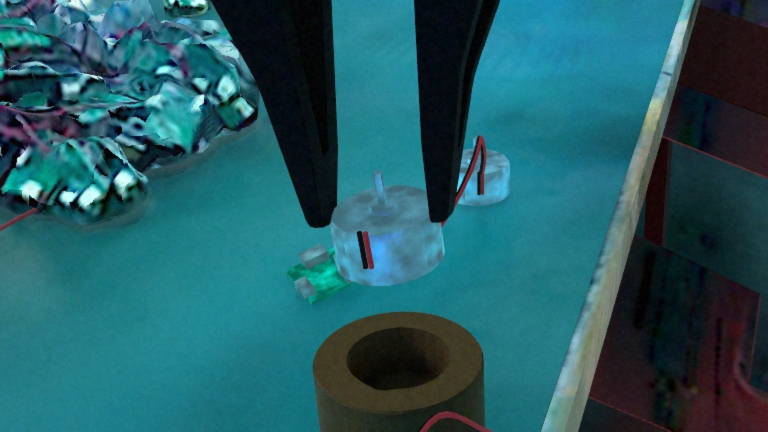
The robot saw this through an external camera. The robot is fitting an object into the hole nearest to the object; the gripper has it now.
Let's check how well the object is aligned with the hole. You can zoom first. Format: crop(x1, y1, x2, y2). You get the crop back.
crop(210, 72, 570, 432)
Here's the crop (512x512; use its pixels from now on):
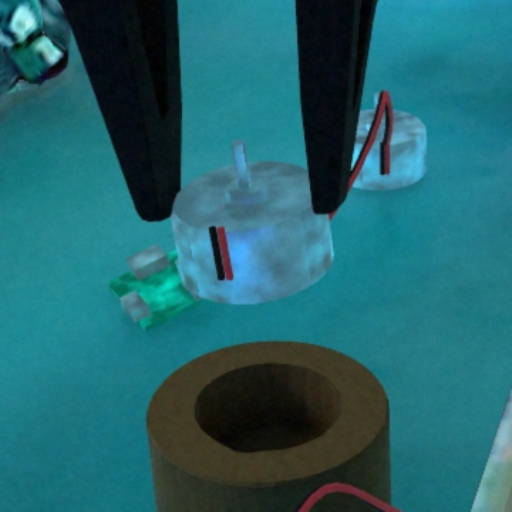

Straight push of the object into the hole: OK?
Not yet. Swing the object's rear end 4.4° to the right, pivoting on its leading end. Then slide it straight in.
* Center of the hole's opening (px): [266, 406]
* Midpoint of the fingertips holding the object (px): [244, 214]
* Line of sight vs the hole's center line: 54.4°
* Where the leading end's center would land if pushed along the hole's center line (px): [267, 407]
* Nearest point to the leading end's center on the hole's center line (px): [256, 261]
